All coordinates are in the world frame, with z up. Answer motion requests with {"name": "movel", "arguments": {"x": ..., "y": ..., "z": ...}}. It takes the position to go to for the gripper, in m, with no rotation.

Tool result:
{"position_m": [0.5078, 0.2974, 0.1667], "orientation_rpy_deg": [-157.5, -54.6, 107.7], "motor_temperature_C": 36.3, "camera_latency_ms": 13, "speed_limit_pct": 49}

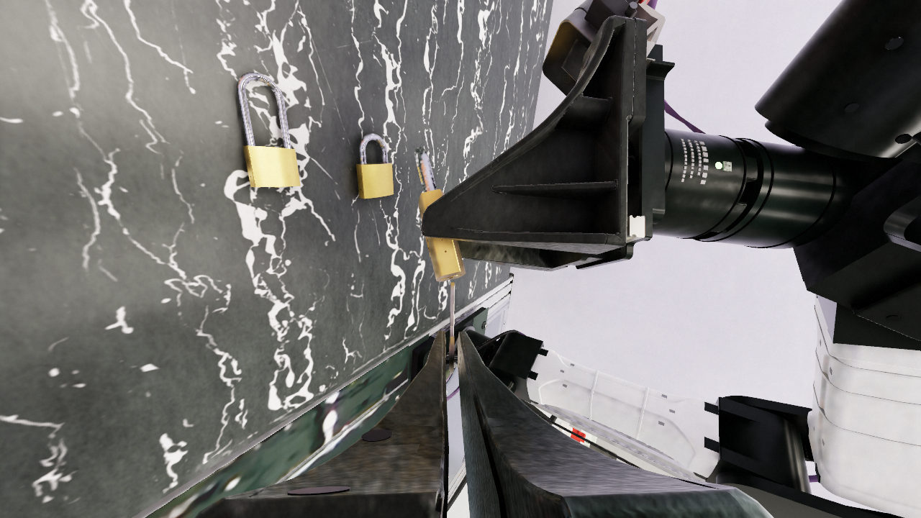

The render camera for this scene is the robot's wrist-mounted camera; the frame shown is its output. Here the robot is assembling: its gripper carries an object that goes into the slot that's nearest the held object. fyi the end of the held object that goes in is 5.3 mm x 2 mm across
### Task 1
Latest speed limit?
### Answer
49%
